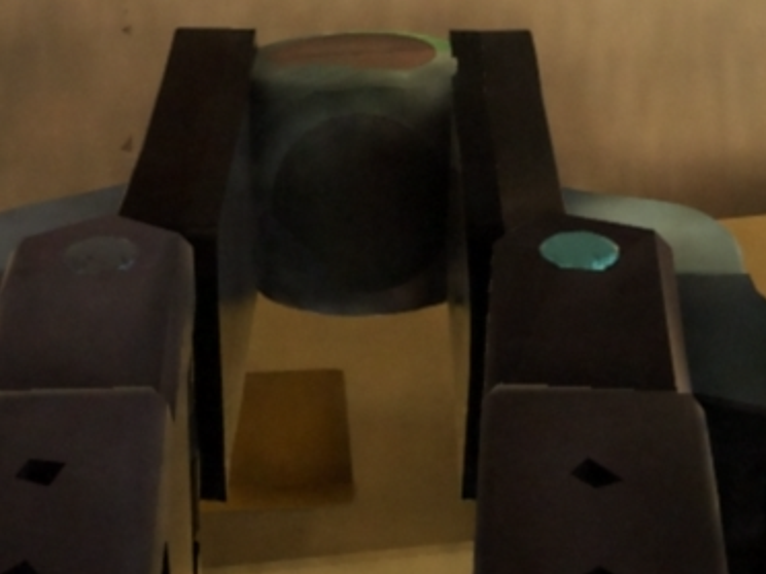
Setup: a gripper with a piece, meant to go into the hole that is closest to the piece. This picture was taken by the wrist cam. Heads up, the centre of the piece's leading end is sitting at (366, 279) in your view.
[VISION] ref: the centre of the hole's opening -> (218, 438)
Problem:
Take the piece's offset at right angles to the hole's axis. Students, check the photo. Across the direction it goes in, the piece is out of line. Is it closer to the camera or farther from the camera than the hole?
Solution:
Closer
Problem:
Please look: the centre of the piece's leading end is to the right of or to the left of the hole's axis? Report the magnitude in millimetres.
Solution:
Right, 13.5 mm
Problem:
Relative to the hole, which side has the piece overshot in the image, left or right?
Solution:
Right
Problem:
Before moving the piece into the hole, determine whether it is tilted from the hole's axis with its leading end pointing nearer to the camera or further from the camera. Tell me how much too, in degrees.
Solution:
Nearer, 5°
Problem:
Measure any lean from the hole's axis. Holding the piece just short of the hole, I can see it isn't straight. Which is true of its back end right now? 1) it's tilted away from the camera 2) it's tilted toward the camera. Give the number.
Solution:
1
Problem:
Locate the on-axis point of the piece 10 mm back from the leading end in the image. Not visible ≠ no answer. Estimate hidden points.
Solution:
(355, 161)
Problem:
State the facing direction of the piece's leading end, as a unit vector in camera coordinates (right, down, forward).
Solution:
[0.09, 0.98, 0.18]
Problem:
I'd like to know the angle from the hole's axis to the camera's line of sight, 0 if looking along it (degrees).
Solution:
62°
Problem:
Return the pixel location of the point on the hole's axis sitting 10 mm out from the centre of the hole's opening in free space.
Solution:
(205, 329)
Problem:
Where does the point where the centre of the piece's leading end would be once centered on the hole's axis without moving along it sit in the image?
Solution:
(199, 282)
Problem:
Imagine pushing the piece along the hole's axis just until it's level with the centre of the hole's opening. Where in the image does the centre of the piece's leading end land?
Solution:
(381, 437)
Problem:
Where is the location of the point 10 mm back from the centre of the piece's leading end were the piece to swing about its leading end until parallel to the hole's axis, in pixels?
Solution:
(355, 165)
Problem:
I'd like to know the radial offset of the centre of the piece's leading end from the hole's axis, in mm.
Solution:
13.9 mm
